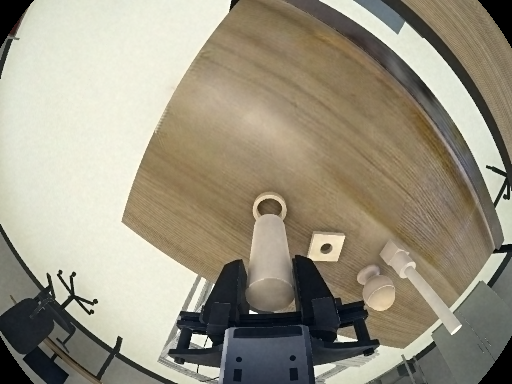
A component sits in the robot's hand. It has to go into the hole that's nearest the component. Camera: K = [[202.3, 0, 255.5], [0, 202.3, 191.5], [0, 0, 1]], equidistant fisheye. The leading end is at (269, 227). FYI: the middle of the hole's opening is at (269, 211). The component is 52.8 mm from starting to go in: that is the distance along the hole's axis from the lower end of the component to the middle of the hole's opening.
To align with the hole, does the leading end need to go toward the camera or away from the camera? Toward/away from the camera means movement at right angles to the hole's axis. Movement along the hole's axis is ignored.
away
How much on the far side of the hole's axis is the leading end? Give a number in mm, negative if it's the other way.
-4
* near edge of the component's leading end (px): (269, 213)
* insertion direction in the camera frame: [0.07, -0.28, 0.96]
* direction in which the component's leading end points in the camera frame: [0.05, -0.28, 0.96]
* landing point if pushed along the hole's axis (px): (269, 208)
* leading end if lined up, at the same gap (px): (269, 231)
